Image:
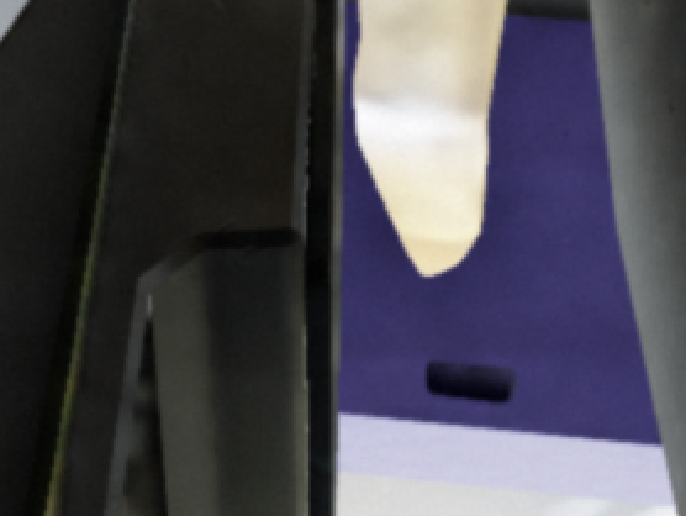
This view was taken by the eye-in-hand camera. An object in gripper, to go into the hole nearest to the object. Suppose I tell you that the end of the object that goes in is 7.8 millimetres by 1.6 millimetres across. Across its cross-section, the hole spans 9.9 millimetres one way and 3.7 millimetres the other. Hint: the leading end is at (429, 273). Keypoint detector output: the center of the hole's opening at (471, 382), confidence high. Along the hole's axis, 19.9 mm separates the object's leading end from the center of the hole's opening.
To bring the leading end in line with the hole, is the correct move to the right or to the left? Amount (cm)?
0.62 cm right

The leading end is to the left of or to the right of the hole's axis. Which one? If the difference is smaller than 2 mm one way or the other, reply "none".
Left

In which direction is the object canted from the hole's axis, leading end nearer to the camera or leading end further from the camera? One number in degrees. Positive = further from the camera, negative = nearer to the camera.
-1

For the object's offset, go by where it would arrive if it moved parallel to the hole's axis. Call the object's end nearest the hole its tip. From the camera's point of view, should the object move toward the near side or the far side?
Toward the near side.

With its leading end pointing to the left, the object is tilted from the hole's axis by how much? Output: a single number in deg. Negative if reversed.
-1

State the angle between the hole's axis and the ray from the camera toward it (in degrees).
17

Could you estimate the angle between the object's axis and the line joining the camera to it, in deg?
21

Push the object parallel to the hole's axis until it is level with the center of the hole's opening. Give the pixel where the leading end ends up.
(420, 338)

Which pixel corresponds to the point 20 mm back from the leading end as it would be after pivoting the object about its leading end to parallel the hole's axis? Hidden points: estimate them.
(439, 196)
